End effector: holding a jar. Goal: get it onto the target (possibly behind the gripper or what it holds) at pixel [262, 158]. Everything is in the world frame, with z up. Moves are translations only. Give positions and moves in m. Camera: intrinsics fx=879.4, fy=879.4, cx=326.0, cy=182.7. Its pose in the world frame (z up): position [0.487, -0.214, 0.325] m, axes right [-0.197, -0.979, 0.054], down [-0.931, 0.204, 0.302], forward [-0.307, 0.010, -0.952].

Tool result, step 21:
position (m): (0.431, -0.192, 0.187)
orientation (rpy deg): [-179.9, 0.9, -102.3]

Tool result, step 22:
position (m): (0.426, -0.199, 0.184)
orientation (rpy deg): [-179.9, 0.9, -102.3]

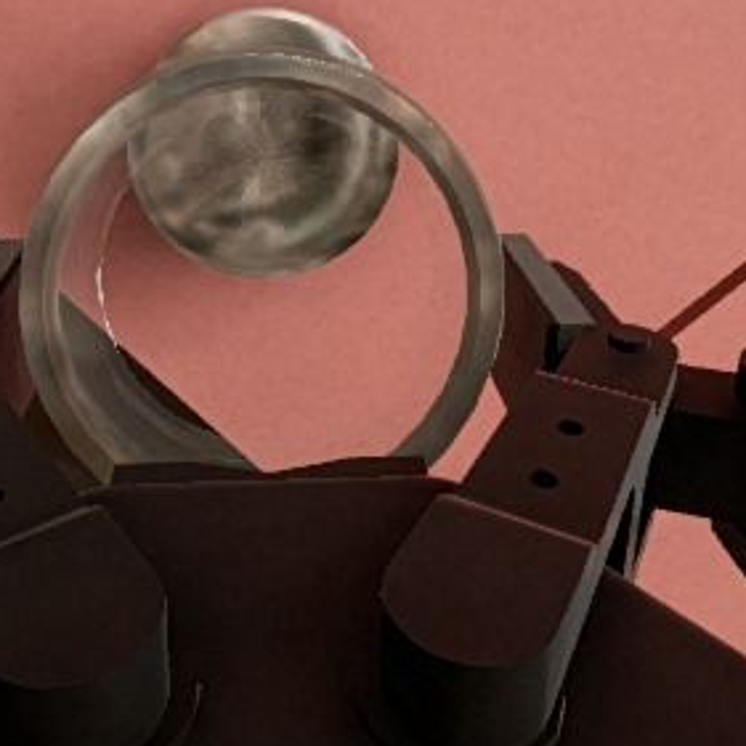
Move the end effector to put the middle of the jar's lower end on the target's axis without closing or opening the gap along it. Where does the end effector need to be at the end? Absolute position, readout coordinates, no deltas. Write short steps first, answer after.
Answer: Now at (0.426, -0.199, 0.184)
Move by (0.012, -0.001, 0.000)
x: 0.426 + 0.012 = 0.438
y: -0.199 - 0.001 = -0.200
z: 0.184 + 0.000 = 0.184
Answer: (0.438, -0.200, 0.184)
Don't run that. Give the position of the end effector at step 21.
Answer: (0.431, -0.192, 0.187)
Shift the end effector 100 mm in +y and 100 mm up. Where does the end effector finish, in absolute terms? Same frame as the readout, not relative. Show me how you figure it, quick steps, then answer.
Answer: Now at (0.426, -0.199, 0.184)
Move by (0.000, 0.100, 0.100)
x: 0.426 + 0.000 = 0.426
y: -0.199 + 0.100 = -0.099
z: 0.184 + 0.100 = 0.284
Answer: (0.426, -0.099, 0.284)
